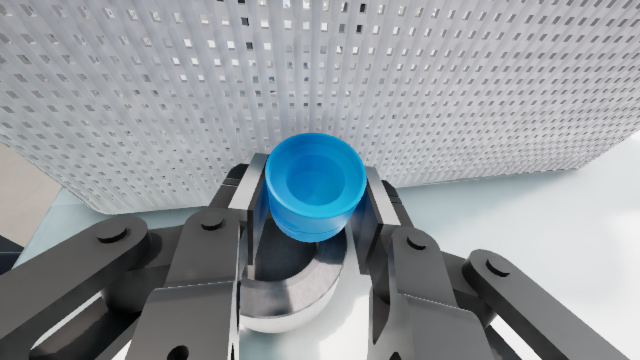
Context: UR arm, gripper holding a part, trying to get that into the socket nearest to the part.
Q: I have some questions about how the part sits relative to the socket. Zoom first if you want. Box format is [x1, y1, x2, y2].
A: [130, 80, 400, 350]
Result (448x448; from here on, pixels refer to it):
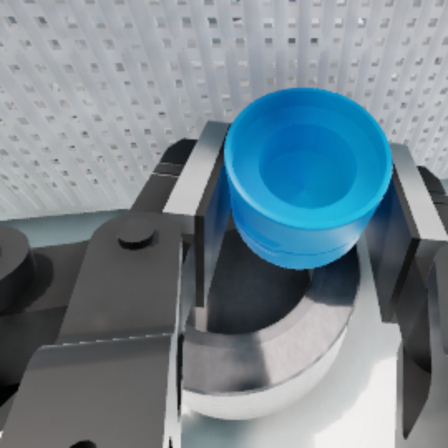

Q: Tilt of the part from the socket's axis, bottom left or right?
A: left

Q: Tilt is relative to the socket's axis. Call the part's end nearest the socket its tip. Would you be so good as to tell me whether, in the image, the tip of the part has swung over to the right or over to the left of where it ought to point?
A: It has swung 2° over to the left.

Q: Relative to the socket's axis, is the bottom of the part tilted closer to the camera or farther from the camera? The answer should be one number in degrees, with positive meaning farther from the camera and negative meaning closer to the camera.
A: 7

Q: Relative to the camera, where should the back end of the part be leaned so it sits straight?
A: Away from the camera

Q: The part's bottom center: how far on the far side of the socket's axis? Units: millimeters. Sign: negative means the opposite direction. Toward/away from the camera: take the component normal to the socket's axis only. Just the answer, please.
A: 11.9

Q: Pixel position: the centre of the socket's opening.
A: [240, 259]

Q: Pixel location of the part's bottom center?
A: [300, 206]

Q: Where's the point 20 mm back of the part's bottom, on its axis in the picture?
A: [308, 162]

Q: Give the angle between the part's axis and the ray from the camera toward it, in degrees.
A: 27°

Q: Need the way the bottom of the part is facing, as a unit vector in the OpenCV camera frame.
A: [-0.12, 0.54, 0.84]

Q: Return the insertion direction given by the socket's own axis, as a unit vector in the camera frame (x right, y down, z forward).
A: [-0.07, 0.64, 0.77]

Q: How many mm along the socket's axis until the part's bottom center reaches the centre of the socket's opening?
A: 3.2 mm

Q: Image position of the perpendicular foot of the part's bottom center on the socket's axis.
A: [239, 252]

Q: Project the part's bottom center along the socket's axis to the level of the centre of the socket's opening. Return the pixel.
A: [300, 213]
